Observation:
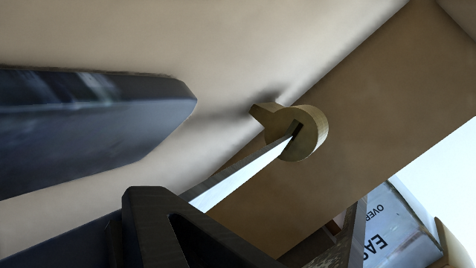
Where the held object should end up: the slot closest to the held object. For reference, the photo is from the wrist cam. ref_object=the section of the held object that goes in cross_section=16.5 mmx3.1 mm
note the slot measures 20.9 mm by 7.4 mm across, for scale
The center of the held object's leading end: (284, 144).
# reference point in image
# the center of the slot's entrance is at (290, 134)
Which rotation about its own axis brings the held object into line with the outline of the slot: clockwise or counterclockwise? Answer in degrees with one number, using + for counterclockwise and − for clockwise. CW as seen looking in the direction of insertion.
2

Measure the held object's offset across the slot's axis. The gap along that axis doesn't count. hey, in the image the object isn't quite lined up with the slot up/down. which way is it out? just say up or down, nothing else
down

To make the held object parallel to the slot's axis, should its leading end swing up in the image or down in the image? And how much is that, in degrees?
down, 1°

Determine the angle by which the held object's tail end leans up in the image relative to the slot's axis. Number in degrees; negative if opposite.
-1
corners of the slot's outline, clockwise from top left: (294, 118), (303, 124), (286, 151), (277, 144)
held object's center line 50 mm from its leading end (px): (264, 157)
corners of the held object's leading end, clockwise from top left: (289, 133), (293, 135), (279, 154), (276, 152)
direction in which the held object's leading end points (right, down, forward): [0.33, -0.12, 0.94]
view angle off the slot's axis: 13°
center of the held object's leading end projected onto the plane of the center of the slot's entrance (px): (285, 143)
